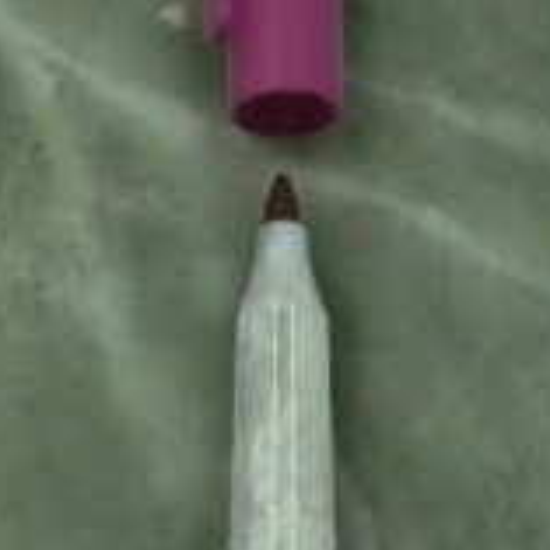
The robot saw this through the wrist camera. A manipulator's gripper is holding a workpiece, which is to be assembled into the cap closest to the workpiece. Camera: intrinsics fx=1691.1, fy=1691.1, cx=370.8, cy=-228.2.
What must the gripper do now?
Swing the workpiece's rear end 3.4° farther from the camera, pivoting on its leading end. Then guide it straight in.

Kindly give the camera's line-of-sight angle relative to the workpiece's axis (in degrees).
62.4°

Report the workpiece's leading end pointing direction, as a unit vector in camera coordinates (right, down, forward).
[-0.03, -0.76, 0.65]

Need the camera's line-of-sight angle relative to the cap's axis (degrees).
63.8°

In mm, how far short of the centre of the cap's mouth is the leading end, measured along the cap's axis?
5.5 mm

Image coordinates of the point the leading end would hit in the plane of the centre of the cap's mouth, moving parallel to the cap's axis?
(281, 121)

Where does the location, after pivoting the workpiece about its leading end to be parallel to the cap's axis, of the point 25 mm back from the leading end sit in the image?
(286, 453)

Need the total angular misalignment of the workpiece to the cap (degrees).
3.4°
